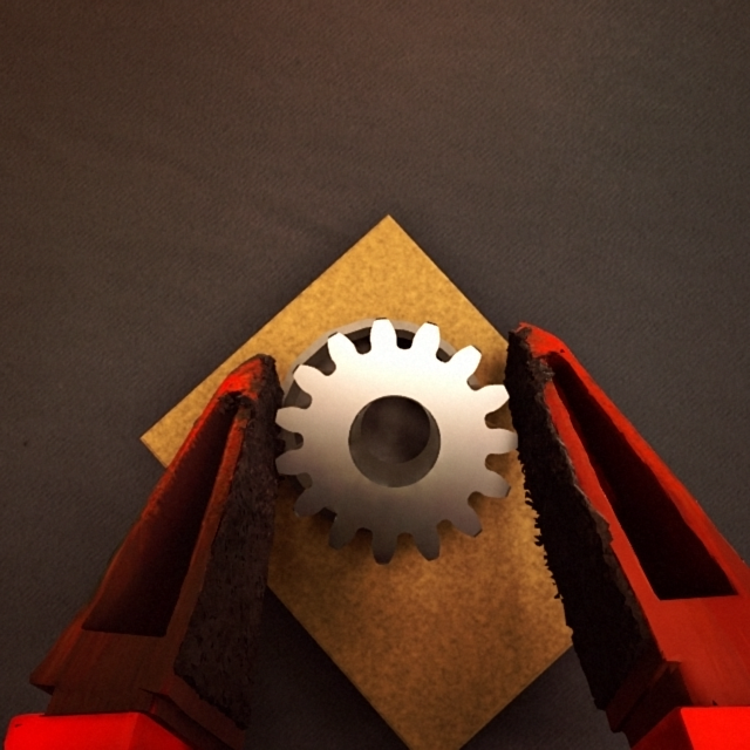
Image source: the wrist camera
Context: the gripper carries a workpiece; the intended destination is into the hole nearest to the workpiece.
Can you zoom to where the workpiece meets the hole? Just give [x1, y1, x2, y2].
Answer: [180, 210, 570, 600]
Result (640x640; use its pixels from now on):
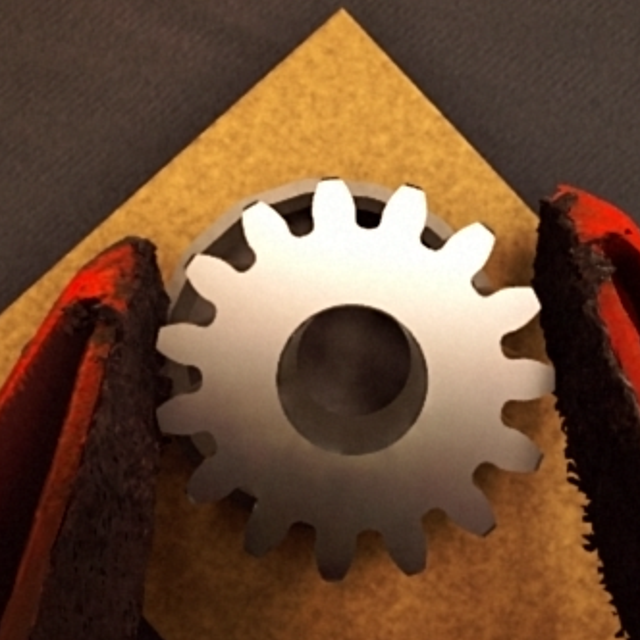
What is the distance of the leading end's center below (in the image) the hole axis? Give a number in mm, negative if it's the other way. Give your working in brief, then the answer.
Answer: Leading end at x=353, y=358, hole at x=327, y=351
Gap along the axis ≈ 2.1 mm
Pushed straight in, it lands at x=353, y=357
Its miss has a component of 6.0 px down in the image
Scale that way ≈ 7.43 px/mm
Offset = 6.0 / 7.43 = 0.8 mm
Answer: +0.8
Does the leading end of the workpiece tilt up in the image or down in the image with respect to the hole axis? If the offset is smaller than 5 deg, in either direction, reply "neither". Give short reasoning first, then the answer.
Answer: Leading end at x=353, y=358
20 mm back along its center line: x=352, y=374
If it were straight, that would be at x=356, y=368
The difference has a component of 6.3 px down in the image
At about 9.14 px/mm, that's 6.3 / 9.14 = 0.7 mm
Its rear end leans asin(0.7 / 20) = 2° that way, so its leading end points up in the image
Answer: neither
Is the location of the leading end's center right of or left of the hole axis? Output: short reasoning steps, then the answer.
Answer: Leading end at x=353, y=358, hole at x=327, y=351
Gap along the axis ≈ 2.1 mm
Pushed straight in, it lands at x=353, y=357
Its miss has a component of 26.3 px right
Scale that way ≈ 7.42 px/mm
Offset = 26.3 / 7.42 = 3.5 mm
Answer: Right
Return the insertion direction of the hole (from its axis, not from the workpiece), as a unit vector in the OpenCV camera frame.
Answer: [0.02, 0.05, 1.00]
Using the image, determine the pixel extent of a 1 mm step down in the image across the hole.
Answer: 7.4
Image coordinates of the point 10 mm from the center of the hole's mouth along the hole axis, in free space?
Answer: x=326, y=355
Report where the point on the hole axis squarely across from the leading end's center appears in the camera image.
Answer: x=327, y=352
